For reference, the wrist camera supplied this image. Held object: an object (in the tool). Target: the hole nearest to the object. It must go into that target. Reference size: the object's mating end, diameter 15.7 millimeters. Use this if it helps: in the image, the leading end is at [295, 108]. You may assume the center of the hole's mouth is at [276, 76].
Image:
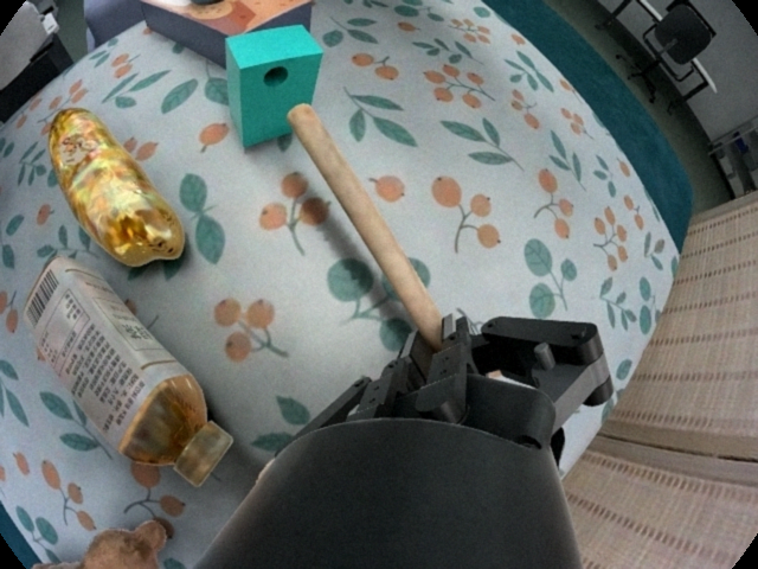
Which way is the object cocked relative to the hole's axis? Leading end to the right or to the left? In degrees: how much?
left, 3 degrees
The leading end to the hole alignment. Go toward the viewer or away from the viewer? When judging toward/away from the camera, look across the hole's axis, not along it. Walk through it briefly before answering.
Leading end at [295, 108], hole at [276, 76]
Gap along the axis ≈ 34.8 mm
Pushed straight in, it lands at [275, 74]
Its miss has a component of 2.2 px toward the viewer
Scale that way ≈ 1.06 px/mm
Offset = 2.2 / 1.06 = 2.1 mm
Answer: away
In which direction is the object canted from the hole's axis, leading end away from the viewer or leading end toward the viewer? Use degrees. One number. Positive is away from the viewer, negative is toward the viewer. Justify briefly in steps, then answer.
If it were straight, the object would be seen about 51° from end-on
It's seen about 64° from end-on
Its rear end leans 64 - 51 = 13° away from the viewer, so its leading end points toward the viewer
Answer: -13
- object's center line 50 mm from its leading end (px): [340, 177]
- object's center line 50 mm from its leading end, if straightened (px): [333, 174]
